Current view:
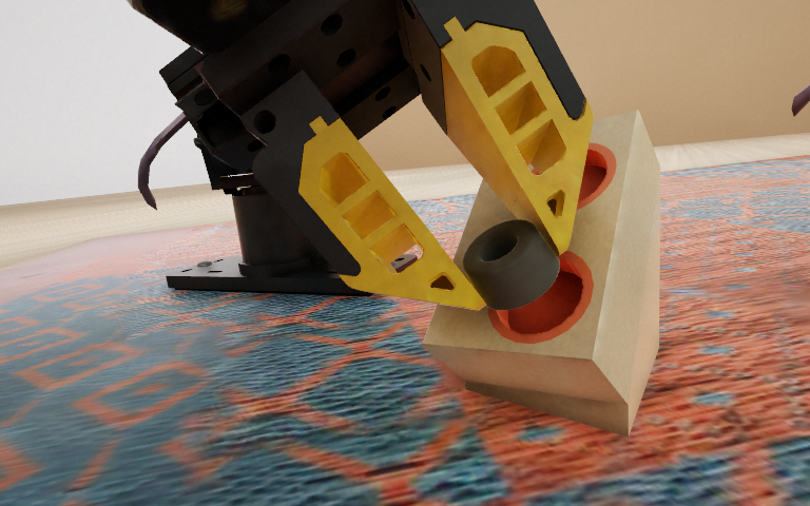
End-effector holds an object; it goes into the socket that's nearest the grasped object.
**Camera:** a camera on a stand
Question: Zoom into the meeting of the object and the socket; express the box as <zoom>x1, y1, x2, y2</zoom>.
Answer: <zoom>450, 200, 630, 380</zoom>
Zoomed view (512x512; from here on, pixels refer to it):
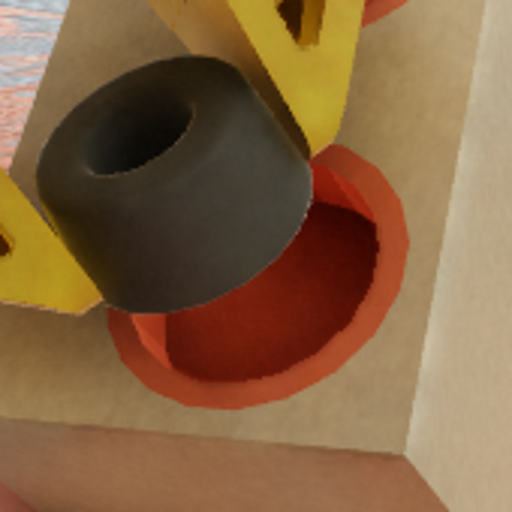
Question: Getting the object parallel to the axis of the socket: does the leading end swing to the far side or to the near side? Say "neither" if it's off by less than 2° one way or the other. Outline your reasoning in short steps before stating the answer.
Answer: Leading end at (195, 226)
10 mm back along its center line: (151, 156)
If it were straight, that would be at (151, 172)
The difference has a component of 13.7 px to the far side
At about 7.15 px/mm, that's 13.7 / 7.15 = 1.9 mm
Its tail end leans asin(1.9 / 10) = 11° that way, so its leading end points to the near side
Final answer: Far side
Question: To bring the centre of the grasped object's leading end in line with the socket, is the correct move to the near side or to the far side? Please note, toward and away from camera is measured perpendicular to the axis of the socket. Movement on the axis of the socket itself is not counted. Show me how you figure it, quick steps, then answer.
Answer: Leading end at (195, 226), socket at (247, 266)
Gap along the axis ≈ 6.7 mm
Pushed straight in, it lands at (223, 261)
Its miss has a component of 18.3 px to the far side
Scale that way ≈ 7.49 px/mm
Offset = 18.3 / 7.49 = 2.4 mm
Final answer: Near side
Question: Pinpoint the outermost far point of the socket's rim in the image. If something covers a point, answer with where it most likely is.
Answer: (187, 192)
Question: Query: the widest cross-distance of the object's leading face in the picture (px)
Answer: 252 px
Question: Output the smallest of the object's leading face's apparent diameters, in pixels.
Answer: 149 px
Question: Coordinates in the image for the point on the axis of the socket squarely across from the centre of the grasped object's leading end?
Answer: (219, 231)
